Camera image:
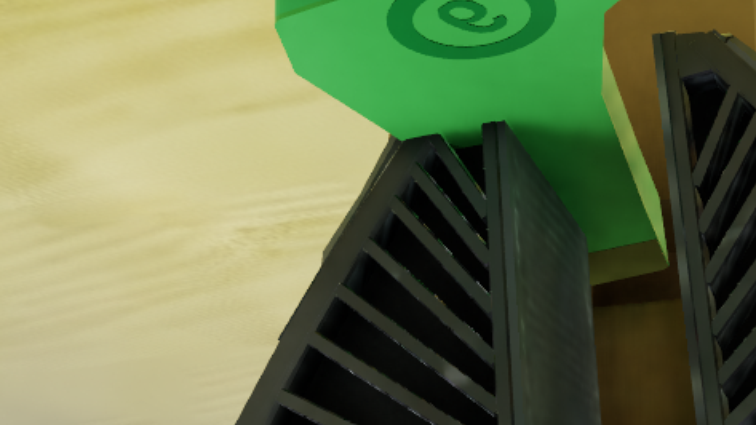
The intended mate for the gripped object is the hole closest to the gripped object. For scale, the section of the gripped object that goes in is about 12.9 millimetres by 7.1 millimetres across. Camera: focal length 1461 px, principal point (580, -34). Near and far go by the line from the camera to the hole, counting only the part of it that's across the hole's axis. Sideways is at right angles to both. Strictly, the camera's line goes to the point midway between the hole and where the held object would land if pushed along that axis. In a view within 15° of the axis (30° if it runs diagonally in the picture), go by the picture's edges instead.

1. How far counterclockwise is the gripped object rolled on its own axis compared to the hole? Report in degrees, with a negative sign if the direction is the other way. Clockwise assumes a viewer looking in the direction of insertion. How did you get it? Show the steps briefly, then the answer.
Across its leading end, its midline runs from (539, 262) to (660, 241)
Matched to the hole, that would run from (539, 254) to (660, 248)
So it's rolled about 7° counterclockwise
=> 7
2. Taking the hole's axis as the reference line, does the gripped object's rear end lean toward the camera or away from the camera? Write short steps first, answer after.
If it were straight, the gripped object would be seen about 31° from end-on
It's seen about 23° from end-on
Its rear end leans 31 - 23 = 8° toward the camera, so its leading end points away from the camera
=> Toward
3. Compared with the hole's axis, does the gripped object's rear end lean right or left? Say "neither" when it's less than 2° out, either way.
Right
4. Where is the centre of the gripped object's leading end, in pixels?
(599, 251)
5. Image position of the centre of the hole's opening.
(630, 252)
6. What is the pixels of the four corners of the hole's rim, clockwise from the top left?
(555, 212), (710, 193), (711, 295), (550, 312)
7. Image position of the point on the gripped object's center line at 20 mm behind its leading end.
(557, 171)
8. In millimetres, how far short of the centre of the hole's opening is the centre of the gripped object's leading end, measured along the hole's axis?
3.8 mm
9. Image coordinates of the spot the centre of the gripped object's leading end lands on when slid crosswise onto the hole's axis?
(618, 236)
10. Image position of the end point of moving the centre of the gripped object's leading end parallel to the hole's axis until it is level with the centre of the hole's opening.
(612, 267)
